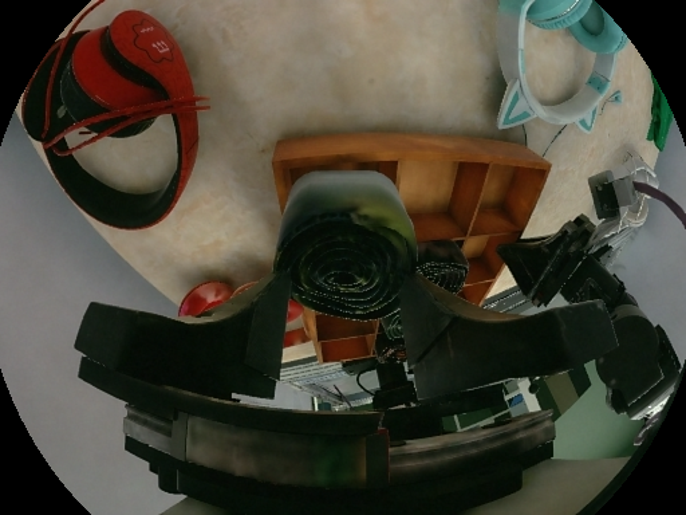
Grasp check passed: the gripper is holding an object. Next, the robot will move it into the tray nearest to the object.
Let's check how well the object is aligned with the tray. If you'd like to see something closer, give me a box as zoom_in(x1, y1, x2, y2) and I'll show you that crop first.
zoom_in(210, 110, 440, 340)
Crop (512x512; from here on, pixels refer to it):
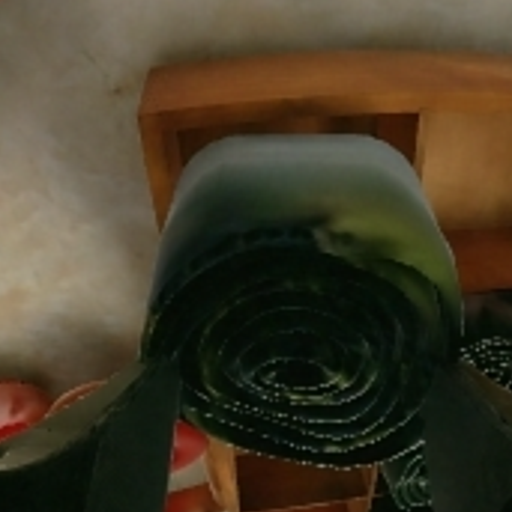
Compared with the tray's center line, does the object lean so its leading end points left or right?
Right
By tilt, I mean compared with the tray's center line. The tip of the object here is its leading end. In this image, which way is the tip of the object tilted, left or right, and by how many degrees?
Right, 8 degrees
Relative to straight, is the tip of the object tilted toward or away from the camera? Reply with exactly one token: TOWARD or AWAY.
AWAY
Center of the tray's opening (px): (296, 225)
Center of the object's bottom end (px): (298, 241)
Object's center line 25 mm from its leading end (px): (297, 287)
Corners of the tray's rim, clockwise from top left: (161, 131), (420, 111), (397, 300), (196, 323)
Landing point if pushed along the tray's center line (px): (294, 226)
